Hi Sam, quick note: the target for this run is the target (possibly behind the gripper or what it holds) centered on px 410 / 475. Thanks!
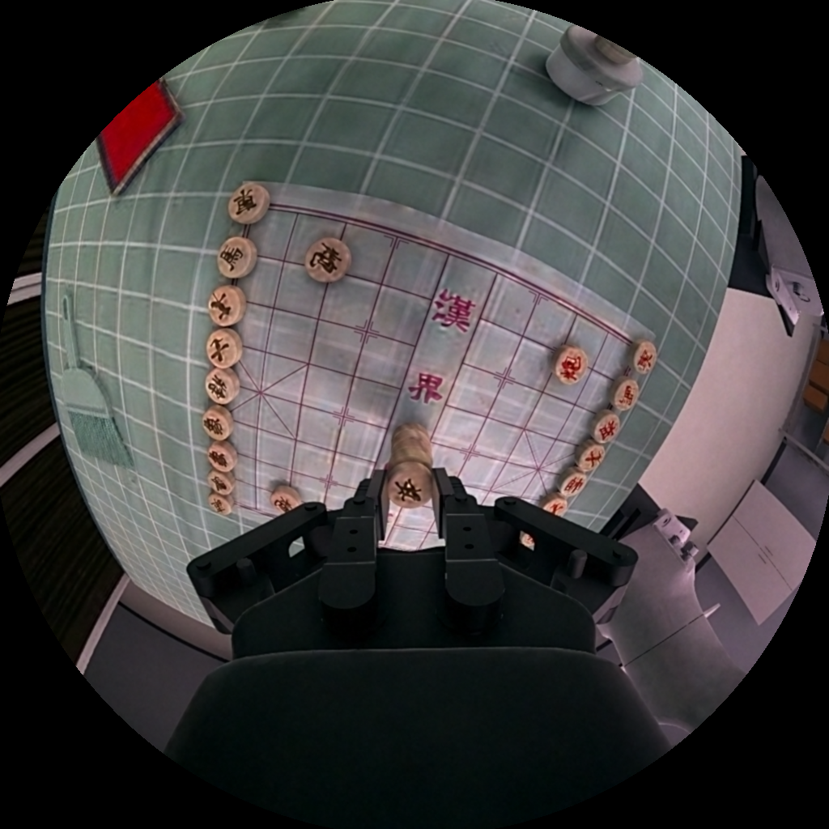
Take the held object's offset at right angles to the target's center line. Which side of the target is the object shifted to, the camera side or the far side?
The far side, 2.2 mm.
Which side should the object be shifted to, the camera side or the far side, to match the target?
The camera side, 2.2 mm.
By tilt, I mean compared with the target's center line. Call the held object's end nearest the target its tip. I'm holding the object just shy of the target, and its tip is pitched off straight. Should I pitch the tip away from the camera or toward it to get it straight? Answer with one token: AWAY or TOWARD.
TOWARD
